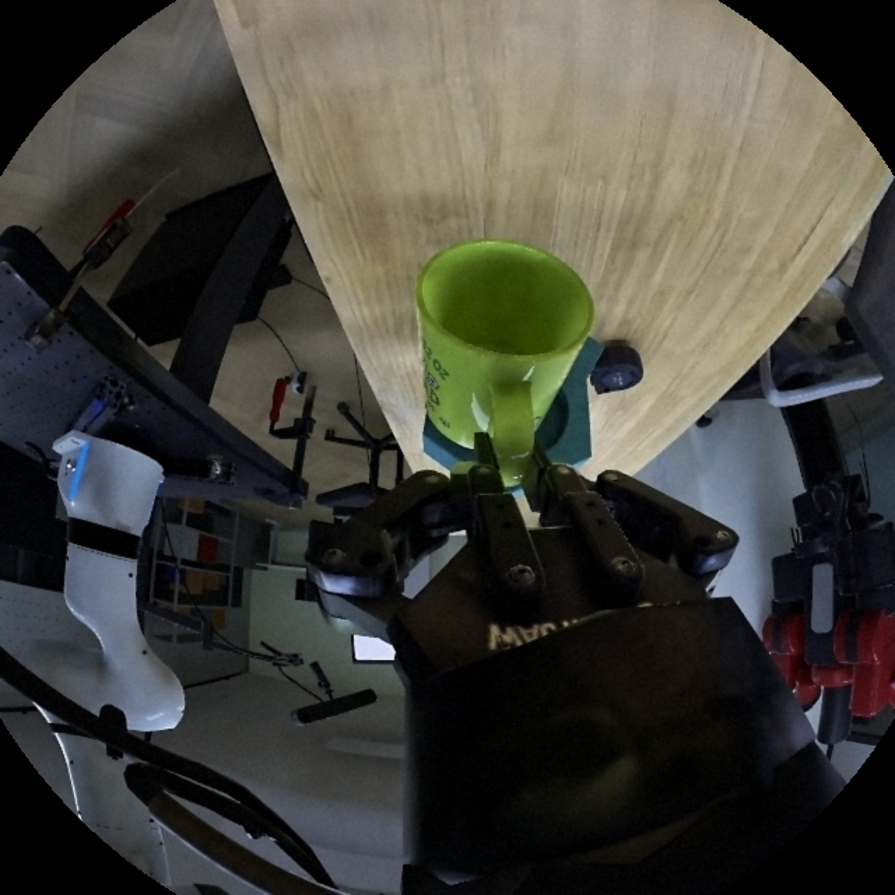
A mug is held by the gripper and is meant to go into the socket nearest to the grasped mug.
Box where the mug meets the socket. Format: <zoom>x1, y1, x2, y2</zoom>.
<zoom>280, 250, 600, 570</zoom>
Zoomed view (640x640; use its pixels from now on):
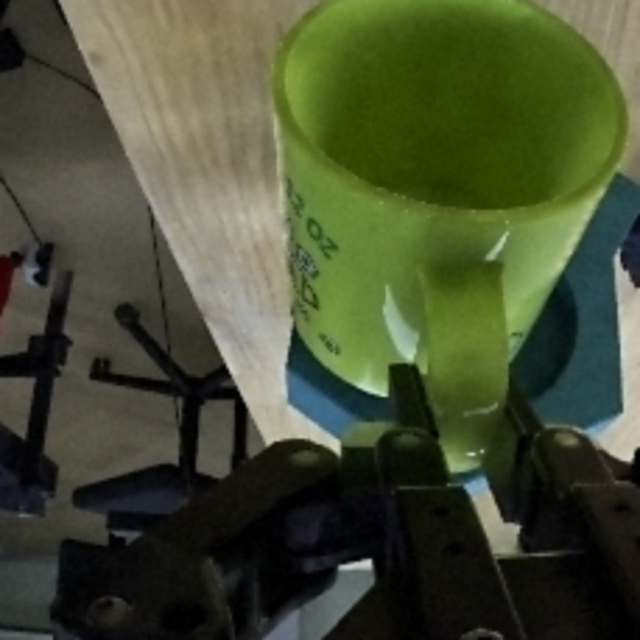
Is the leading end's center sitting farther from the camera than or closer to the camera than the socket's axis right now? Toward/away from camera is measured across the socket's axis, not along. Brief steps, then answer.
Leading end at (411, 288), socket at (465, 303)
Gap along the axis ≈ 19.9 mm
Pushed straight in, it lands at (404, 316)
Its miss has a component of 32.0 px closer to the camera
Scale that way ≈ 2.32 px/mm
Offset = 32.0 / 2.32 = 13.8 mm
Answer: Closer
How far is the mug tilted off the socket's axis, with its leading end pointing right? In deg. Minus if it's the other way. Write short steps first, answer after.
Leading end at (411, 288)
50 mm back along its center line: (431, 196)
If it were straight, that would be at (434, 197)
The difference has a component of 3.5 px left
At about 3.55 px/mm, that's 3.5 / 3.55 = 1.0 mm
Its rear end leans asin(1.0 / 50) = 1° that way, so its leading end points right
Answer: 1
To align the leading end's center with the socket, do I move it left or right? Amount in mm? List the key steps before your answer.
Leading end at (411, 288), socket at (465, 303)
Gap along the axis ≈ 19.9 mm
Pushed straight in, it lands at (404, 316)
Its miss has a component of 53.7 px left
Scale that way ≈ 2.71 px/mm
Offset = 53.7 / 2.71 = 19.8 mm
Answer: 19.8 mm right
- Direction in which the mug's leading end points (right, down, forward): [-0.02, 0.39, 0.92]
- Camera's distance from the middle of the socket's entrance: 27.0 cm
